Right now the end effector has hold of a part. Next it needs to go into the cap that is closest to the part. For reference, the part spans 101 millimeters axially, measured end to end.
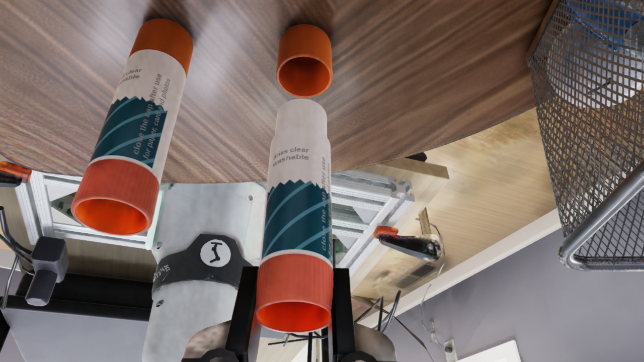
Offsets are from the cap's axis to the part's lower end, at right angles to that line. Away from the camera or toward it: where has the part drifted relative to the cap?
Away from it

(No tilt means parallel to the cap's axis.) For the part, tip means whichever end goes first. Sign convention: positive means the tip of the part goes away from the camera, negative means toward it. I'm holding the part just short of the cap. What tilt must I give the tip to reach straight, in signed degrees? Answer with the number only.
-4

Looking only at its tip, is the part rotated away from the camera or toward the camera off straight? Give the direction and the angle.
Away from the camera, 4°
